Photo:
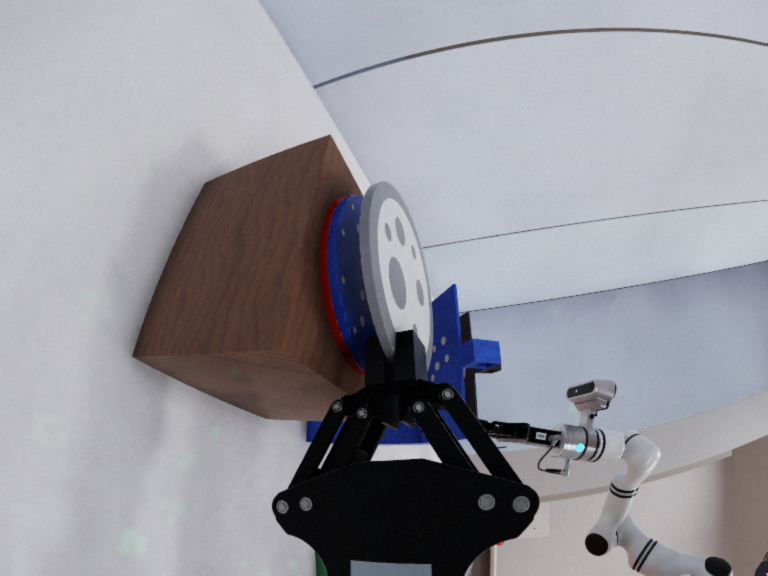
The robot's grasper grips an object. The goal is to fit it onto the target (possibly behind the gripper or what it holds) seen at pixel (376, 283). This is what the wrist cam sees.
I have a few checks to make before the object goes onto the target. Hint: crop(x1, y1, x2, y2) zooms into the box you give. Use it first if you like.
crop(190, 130, 550, 490)
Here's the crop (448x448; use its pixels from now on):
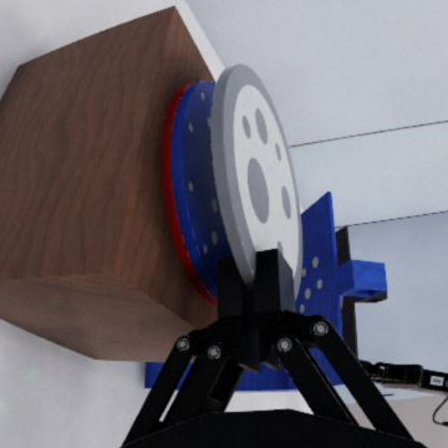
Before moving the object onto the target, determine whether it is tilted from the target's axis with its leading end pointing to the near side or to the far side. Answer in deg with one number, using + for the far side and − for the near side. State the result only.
1
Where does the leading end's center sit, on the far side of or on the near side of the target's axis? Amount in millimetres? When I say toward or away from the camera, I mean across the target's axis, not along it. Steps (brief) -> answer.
Leading end at (262, 187), target at (232, 191)
Gap along the axis ≈ 15.5 mm
Pushed straight on, it lands at (223, 193)
Its miss has a component of 9.3 px to the near side
Scale that way ≈ 0.82 px/mm
Offset = 9.3 / 0.82 = 11.3 mm
Final answer: 11.3 mm to the near side
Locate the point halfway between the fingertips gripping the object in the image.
(256, 254)
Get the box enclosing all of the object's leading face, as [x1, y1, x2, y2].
[210, 66, 294, 312]
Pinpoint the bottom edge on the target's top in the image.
(249, 301)
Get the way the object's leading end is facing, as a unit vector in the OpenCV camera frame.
[-0.93, 0.17, 0.32]
